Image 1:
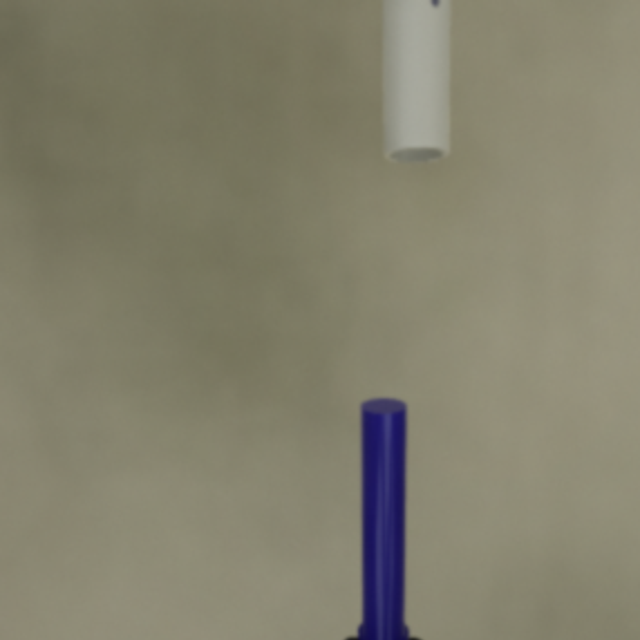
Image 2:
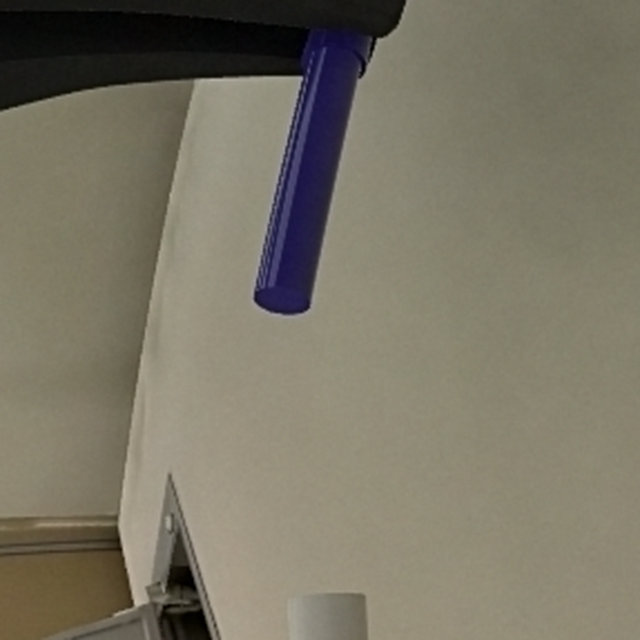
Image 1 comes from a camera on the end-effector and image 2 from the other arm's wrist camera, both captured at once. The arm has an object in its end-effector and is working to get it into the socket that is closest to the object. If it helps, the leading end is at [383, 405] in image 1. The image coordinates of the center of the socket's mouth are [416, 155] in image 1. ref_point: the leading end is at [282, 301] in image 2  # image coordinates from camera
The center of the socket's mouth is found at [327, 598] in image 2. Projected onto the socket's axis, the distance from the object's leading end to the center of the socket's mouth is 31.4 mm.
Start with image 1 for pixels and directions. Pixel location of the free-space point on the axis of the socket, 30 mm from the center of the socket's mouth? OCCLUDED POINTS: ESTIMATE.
[416, 389]

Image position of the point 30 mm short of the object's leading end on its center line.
[383, 596]

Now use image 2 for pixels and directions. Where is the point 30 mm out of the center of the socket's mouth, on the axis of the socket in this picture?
[315, 333]

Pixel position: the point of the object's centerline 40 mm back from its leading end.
[338, 46]

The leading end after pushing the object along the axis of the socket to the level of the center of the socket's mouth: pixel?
[293, 592]

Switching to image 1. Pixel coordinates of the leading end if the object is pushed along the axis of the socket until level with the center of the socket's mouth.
[381, 145]

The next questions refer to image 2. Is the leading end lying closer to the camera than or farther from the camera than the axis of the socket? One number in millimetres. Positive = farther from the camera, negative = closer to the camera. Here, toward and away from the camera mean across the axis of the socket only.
-6

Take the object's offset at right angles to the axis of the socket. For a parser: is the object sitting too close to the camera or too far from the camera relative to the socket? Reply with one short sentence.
It is too close to the camera.

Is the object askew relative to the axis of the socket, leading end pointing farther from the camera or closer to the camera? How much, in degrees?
closer, 4°

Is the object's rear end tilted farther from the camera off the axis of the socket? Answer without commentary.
yes

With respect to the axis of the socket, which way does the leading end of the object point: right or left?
left

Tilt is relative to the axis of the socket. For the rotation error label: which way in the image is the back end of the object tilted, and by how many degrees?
Right, 11°

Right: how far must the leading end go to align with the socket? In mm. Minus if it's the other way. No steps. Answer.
3

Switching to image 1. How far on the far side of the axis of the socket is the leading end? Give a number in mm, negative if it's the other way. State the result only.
-5

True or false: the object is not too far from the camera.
True
